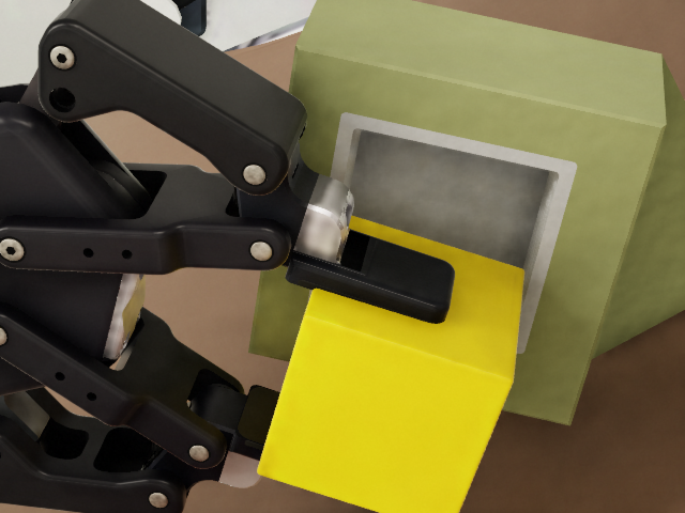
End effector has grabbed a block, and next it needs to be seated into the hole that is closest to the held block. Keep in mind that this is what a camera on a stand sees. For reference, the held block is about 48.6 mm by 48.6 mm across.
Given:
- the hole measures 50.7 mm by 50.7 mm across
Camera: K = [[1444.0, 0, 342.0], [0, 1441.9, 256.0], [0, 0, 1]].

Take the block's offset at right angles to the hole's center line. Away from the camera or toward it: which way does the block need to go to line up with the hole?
toward
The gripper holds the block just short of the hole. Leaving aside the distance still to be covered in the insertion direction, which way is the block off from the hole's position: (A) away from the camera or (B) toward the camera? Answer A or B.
A
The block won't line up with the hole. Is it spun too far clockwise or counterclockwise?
It's spun 6° too far clockwise.
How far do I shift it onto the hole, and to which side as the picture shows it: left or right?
3.4 mm to the right
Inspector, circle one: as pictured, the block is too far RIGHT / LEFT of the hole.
Left
